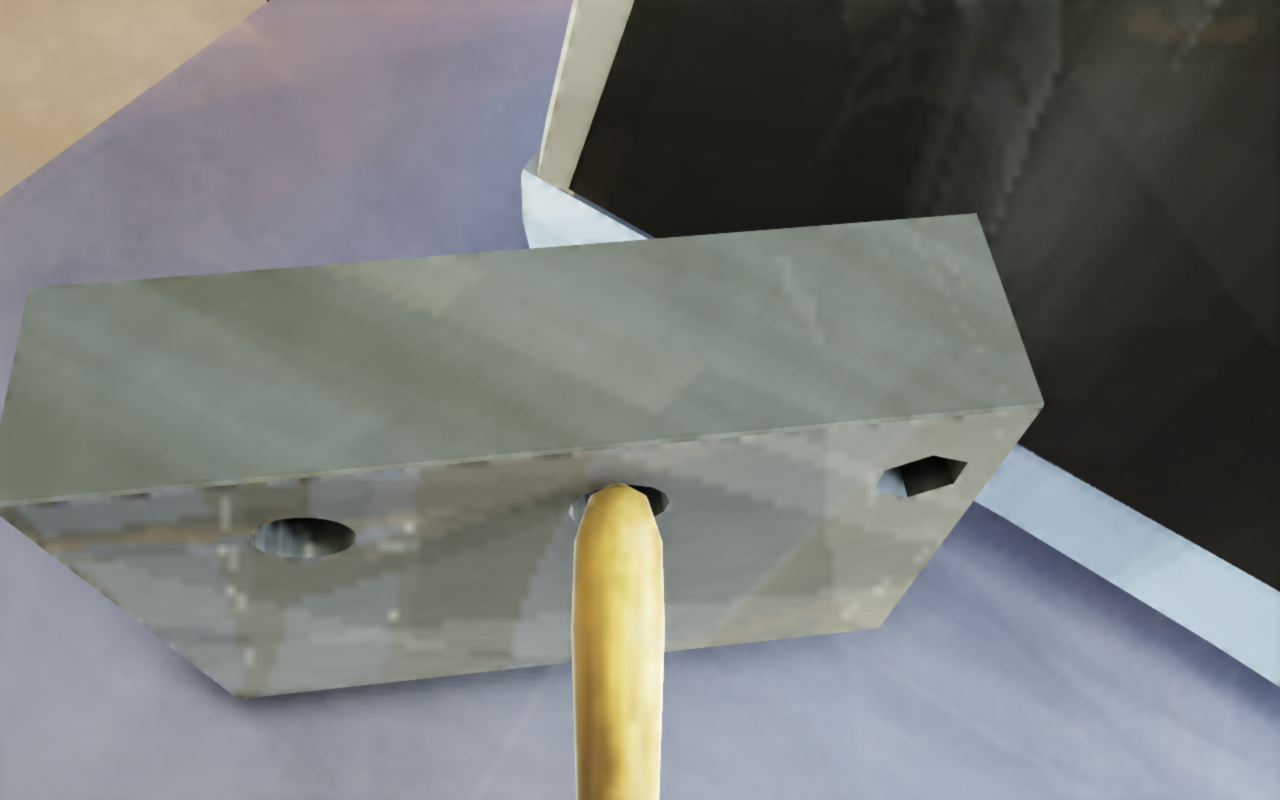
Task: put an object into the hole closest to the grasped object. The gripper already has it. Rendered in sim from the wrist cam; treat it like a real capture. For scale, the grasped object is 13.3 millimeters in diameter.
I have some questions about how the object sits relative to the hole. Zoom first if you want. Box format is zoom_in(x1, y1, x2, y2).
zoom_in(330, 230, 890, 790)
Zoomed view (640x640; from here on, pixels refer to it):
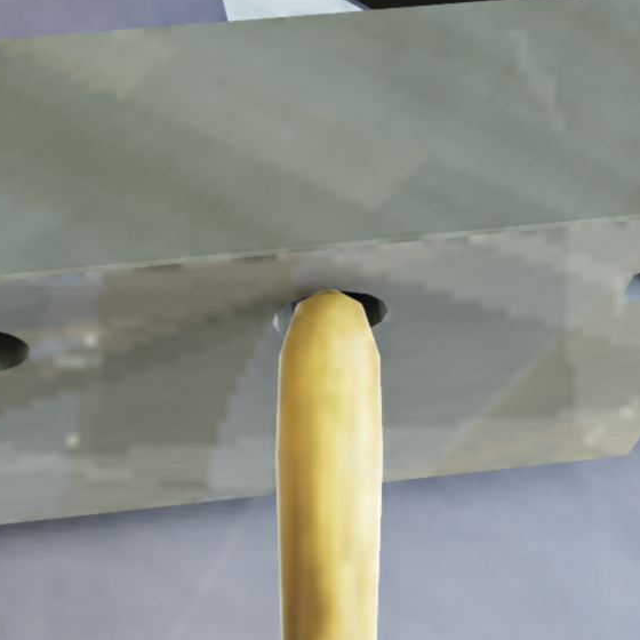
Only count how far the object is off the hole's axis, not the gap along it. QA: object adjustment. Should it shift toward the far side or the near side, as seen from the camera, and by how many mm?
Far side, 10.2 mm
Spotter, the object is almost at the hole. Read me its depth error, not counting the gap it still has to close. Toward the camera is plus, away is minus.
+10.2 mm
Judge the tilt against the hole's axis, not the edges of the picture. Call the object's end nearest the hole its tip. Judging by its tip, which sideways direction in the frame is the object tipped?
Right
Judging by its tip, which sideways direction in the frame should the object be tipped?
Left
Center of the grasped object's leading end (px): (329, 294)
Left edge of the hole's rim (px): (272, 323)
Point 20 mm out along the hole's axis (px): (346, 453)
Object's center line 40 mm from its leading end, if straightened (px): (366, 603)
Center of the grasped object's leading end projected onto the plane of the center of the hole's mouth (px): (328, 286)
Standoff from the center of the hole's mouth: 1.2 mm
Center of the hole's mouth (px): (330, 316)
